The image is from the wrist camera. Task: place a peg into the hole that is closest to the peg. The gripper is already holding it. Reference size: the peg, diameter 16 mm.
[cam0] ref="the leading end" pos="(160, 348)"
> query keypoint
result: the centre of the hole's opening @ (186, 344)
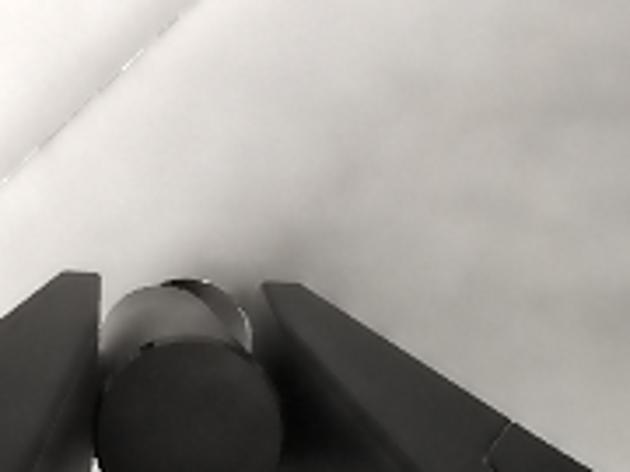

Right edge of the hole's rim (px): (252, 344)
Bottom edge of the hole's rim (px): (187, 410)
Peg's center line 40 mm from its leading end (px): (181, 411)
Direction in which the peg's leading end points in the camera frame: [0.03, 0.06, 1.00]
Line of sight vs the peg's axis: 8°
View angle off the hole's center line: 6°
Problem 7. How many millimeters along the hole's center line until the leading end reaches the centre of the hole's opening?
Unclear from nearly end-on: about 0 to 13 mm. A look from the side would settle it.
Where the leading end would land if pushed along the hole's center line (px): (160, 345)
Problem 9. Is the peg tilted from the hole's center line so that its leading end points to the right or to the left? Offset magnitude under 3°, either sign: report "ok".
Left
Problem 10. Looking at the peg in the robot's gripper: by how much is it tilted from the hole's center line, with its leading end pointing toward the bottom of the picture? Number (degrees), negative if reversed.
-2
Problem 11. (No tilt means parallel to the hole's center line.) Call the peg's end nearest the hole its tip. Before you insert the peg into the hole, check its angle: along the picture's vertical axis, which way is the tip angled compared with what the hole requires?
Up
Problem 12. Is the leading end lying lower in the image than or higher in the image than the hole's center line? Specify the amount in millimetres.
Lower, 0.2 mm
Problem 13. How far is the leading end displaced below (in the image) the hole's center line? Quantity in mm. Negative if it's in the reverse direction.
0.2
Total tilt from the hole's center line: 5°
